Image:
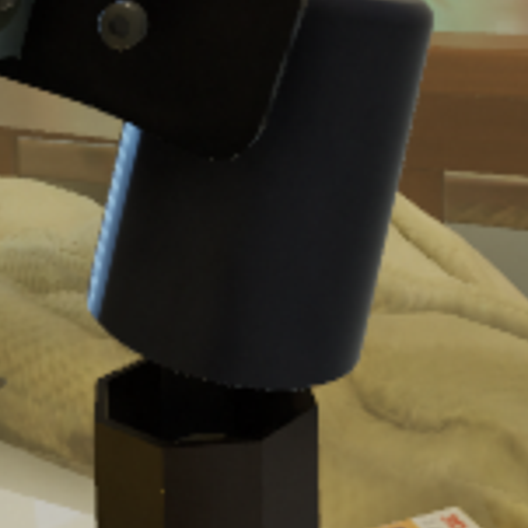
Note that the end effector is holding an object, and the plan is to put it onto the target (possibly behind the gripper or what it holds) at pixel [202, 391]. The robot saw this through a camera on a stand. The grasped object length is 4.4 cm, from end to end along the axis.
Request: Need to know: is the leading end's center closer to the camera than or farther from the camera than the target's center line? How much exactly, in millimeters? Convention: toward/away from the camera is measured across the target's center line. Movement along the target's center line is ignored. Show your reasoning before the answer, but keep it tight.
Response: Leading end at [223, 317], target at [202, 391]
Gap along the axis ≈ 9.6 mm
Pushed straight on, it lands at [225, 394]
Its miss has a component of 3.7 px closer to the camera
Scale that way ≈ 3.6 px/mm
Offset = 3.7 / 3.6 = 1.0 mm
Answer: 1.0 mm closer
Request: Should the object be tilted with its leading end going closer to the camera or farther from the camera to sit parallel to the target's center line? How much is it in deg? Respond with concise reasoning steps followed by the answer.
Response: If it were straight, the object would be seen about 69° from end-on
It's seen about 67° from end-on
Its top leans 69 - 67 = 2° closer to the camera, so its leading end points farther from the camera
Answer: 2 deg closer
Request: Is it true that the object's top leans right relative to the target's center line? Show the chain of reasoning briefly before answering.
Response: Leading end at [223, 317]
20 mm back along its center line: [257, 161]
If it were straight, that would be at [220, 156]
The difference has a component of 36.6 px right
At about 8.13 px/mm, that's 36.6 / 8.13 = 4.5 mm
Its top leans asin(4.5 / 20) = 13° that way, so its leading end points left
Answer: yes
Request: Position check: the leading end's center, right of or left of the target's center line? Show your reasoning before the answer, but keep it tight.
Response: Leading end at [223, 317], target at [202, 391]
Gap along the axis ≈ 9.6 mm
Pushed straight on, it lands at [225, 394]
Its miss has a component of 22.5 px right
Scale that way ≈ 8.05 px/mm
Offset = 22.5 / 8.05 = 2.8 mm
Answer: right
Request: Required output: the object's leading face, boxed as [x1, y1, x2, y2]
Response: [86, 259, 359, 390]
